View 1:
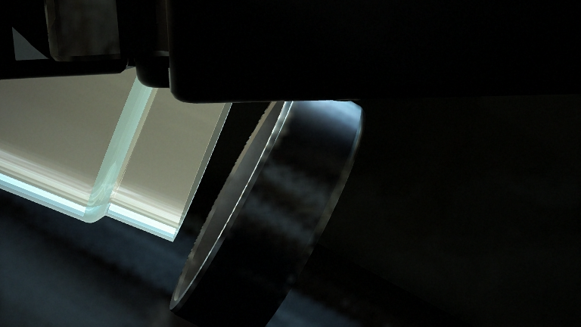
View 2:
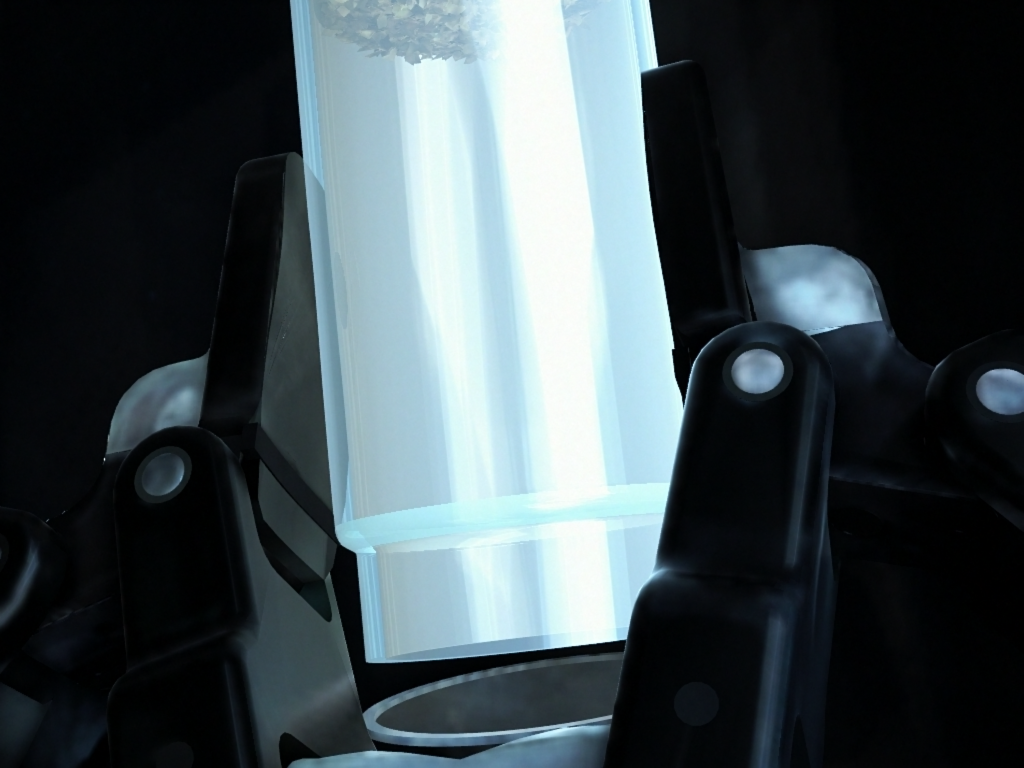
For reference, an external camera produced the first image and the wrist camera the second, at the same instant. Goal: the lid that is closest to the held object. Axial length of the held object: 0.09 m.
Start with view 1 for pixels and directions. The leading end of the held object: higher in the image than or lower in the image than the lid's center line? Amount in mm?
higher, 7.2 mm
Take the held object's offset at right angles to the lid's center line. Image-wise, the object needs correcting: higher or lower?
Lower
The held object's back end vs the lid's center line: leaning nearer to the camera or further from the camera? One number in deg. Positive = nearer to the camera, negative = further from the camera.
-1
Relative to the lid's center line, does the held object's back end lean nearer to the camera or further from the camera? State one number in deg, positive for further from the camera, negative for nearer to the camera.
1
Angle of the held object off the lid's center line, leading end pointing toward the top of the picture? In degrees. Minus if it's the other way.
6
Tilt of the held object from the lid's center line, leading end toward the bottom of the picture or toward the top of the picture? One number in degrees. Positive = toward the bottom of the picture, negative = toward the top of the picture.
-6
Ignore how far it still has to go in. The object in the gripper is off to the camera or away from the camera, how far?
Away from the camera, 0.6 mm.
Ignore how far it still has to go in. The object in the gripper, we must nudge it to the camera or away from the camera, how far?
To the camera, 0.6 mm.
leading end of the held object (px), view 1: [216, 133]
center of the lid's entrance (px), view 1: [232, 191]
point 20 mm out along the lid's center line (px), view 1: [123, 133]
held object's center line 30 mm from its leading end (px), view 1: [45, 62]
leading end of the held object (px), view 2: [540, 642]
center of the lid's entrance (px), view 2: [547, 690]
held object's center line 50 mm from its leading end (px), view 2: [490, 210]
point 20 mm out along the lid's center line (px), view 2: [522, 519]
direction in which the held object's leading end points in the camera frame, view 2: [0.11, 0.98, -0.16]
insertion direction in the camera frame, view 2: [0.14, 0.99, -0.07]
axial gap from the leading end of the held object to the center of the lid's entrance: 6.6 mm
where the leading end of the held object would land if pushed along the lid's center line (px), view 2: [548, 702]
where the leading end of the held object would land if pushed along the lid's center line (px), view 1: [252, 152]
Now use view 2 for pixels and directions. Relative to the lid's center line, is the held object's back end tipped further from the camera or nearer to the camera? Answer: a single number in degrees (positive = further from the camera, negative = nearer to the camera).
6
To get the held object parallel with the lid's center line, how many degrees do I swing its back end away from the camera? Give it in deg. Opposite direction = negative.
-6
